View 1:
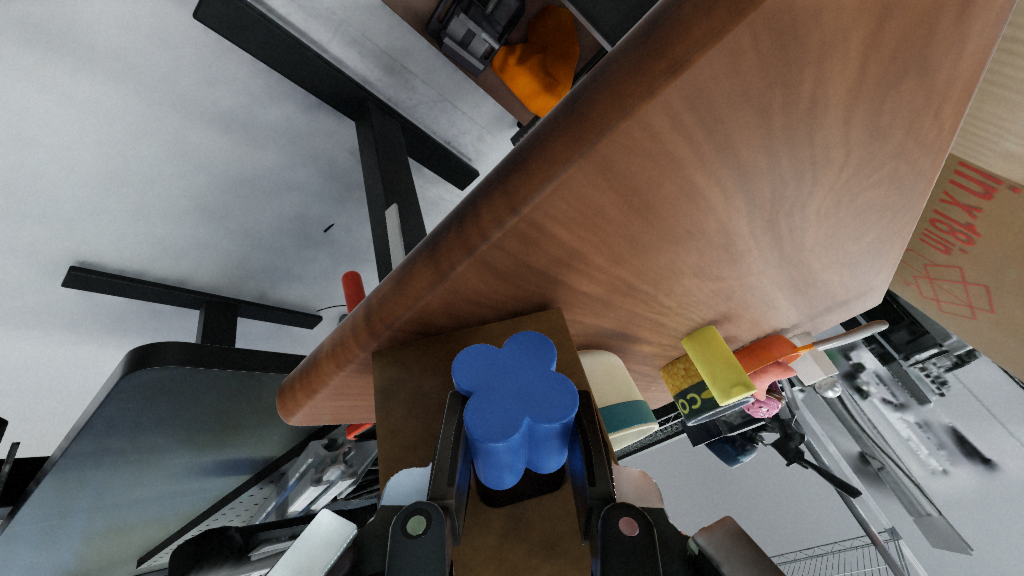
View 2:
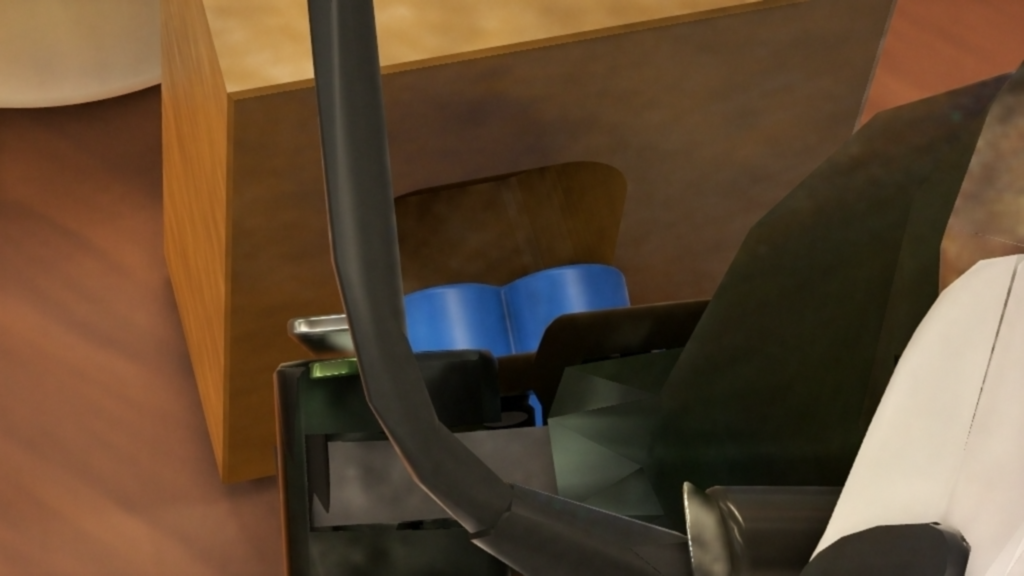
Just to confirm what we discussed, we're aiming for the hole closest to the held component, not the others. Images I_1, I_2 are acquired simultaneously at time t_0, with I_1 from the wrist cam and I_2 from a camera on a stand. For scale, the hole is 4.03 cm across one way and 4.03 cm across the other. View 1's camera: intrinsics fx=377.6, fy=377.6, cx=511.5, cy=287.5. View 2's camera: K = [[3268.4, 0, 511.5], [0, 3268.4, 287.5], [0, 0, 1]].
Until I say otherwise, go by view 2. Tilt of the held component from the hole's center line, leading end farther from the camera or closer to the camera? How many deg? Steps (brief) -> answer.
Leading end at (496, 313)
10 mm back along its center line: (509, 380)
If it were straight, that would be at (515, 373)
The difference has a component of 6.5 px farther from the camera
At about 3.29 px/mm, that's 6.5 / 3.29 = 2.0 mm
Its back end leans asin(2.0 / 10) = 12° that way, so its leading end points closer to the camera
Answer: 12° closer

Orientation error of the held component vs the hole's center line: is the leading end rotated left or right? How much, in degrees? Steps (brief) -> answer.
Leading end at (496, 313)
10 mm back along its center line: (509, 380)
If it were straight, that would be at (515, 373)
The difference has a component of 7.1 px left
At about 7.11 px/mm, that's 7.1 / 7.11 = 1.0 mm
Its back end leans asin(1.0 / 10) = 6° that way, so its leading end points right
Answer: 6° right

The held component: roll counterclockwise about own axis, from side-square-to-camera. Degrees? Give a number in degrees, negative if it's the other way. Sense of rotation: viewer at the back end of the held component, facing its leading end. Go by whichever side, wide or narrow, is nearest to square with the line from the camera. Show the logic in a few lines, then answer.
Across its leading end, its midline runs from (374, 333) to (618, 294)
Square to the camera, that would run from (374, 337) to (618, 290)
So it's rolled about 6° clockwise
Answer: -6

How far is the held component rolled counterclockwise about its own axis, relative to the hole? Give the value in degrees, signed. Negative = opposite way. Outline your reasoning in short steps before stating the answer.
Across its leading end, its midline runs from (374, 333) to (618, 294)
Matched to the hole, that would run from (374, 330) to (616, 297)
So it's rolled about 4° counterclockwise
Answer: 4

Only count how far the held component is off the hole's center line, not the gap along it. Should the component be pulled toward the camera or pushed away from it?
pulled

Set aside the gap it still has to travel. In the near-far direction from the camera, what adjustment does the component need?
Move it nearer the camera.

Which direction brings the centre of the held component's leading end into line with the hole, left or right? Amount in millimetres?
1.0 mm right

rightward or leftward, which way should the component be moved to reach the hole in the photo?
rightward
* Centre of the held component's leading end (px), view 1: (514, 434)
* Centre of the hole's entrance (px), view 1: (514, 444)
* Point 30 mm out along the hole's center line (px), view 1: (513, 428)
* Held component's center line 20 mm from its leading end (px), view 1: (513, 410)
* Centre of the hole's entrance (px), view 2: (484, 252)
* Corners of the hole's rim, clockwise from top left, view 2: (353, 200), (635, 149), (604, 299), (342, 349)
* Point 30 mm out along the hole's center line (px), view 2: (540, 432)
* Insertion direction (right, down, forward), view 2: [-0.26, -0.83, 0.49]
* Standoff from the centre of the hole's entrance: 9.2 mm
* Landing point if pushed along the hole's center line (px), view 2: (480, 260)
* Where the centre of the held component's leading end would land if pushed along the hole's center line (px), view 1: (514, 439)

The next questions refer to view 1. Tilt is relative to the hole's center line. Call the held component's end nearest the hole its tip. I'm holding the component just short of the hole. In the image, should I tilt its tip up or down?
Up

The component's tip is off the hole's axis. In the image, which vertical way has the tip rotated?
Down
